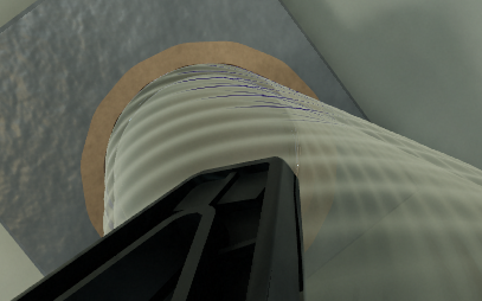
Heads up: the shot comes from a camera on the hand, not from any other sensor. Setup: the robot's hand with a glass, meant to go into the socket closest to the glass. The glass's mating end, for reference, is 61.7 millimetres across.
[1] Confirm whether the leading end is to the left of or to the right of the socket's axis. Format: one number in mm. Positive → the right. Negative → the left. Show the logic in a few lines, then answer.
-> Leading end at (205, 160), socket at (211, 169)
Gap along the axis ≈ 5.6 mm
Pushed straight in, it lands at (203, 156)
Its miss has a component of 7.9 px to the left
Scale that way ≈ 3.38 px/mm
Offset = 7.9 / 3.38 = 2.3 mm
Answer: -2.3
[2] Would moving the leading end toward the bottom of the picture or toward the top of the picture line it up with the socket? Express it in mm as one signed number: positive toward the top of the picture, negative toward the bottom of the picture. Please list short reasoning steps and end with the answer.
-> Leading end at (205, 160), socket at (211, 169)
Gap along the axis ≈ 5.6 mm
Pushed straight in, it lands at (203, 156)
Its miss has a component of 12.9 px toward the top of the picture
Scale that way ≈ 3.37 px/mm
Offset = 12.9 / 3.37 = 3.8 mm
Answer: -3.8
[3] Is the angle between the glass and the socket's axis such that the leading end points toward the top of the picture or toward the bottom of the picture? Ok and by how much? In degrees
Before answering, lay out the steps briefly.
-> Leading end at (205, 160)
10 mm back along its center line: (213, 172)
If it were straight, that would be at (209, 166)
The difference has a component of 6.0 px toward the bottom of the picture
At about 3.64 px/mm, that's 6.0 / 3.64 = 1.6 mm
Its back end leans asin(1.6 / 10) = 9° that way, so its leading end points toward the top of the picture
Answer: up, 9°
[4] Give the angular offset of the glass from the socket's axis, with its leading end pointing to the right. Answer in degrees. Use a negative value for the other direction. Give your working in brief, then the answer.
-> Leading end at (205, 160)
10 mm back along its center line: (213, 172)
If it were straight, that would be at (209, 166)
The difference has a component of 4.5 px to the right
At about 3.64 px/mm, that's 4.5 / 3.64 = 1.2 mm
Its back end leans asin(1.2 / 10) = 7° that way, so its leading end points to the left
Answer: -7
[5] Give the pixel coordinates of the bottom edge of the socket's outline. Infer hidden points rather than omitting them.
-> (211, 275)
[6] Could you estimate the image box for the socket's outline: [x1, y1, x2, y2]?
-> [105, 63, 315, 274]
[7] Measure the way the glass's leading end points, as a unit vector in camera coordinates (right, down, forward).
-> [-0.23, -0.20, 0.95]
